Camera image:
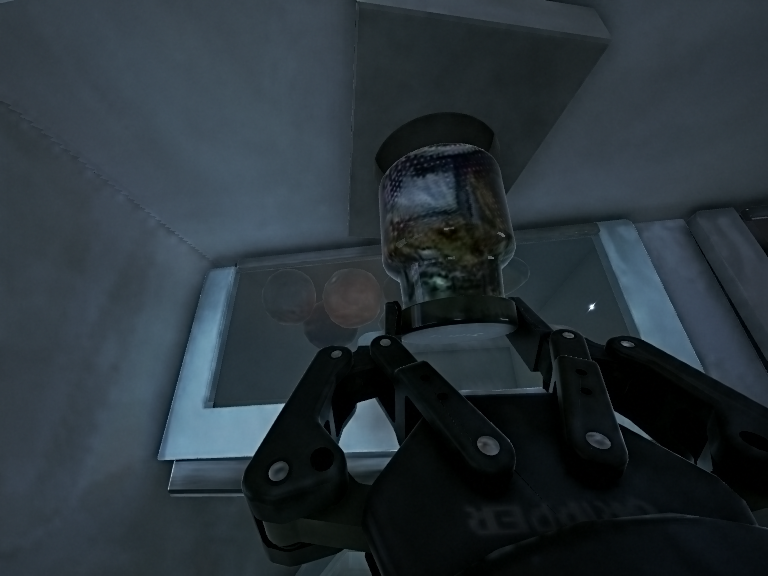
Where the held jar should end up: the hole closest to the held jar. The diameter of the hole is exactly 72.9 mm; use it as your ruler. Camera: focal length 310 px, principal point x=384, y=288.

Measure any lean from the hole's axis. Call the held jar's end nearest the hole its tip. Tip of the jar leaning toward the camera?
Yes
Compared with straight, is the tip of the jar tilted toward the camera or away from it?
The tip is tilted 7° toward the camera.
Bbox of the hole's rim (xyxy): [373, 112, 500, 210]
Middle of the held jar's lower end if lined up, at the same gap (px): x=436, y=177
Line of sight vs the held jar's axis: 54°
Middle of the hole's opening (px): x=435, y=170
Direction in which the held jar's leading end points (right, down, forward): [-0.05, -0.95, 0.32]
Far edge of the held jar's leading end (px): x=441, y=213
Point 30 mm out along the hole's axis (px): x=440, y=211
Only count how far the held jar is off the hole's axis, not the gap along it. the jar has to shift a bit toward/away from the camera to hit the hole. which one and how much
toward, 5.2 mm
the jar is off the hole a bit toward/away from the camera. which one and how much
away, 5.2 mm
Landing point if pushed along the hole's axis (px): x=436, y=177
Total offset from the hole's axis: 5.2 mm
